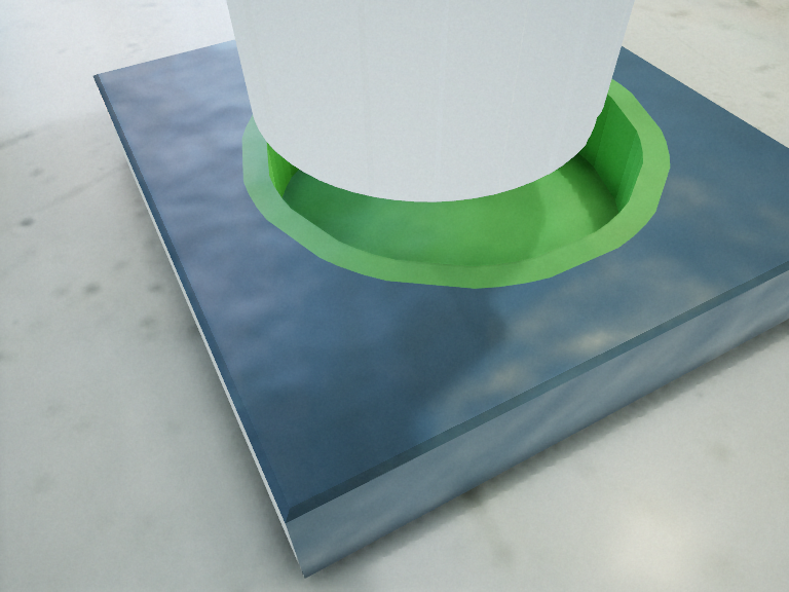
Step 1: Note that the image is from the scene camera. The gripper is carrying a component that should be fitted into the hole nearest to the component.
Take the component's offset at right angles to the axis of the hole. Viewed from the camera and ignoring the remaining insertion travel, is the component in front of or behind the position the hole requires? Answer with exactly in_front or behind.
behind
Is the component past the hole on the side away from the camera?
Yes
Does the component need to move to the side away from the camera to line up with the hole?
No
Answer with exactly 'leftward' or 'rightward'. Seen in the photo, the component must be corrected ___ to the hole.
rightward
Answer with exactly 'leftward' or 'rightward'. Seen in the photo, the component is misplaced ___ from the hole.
leftward
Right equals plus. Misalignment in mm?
-4.6 mm
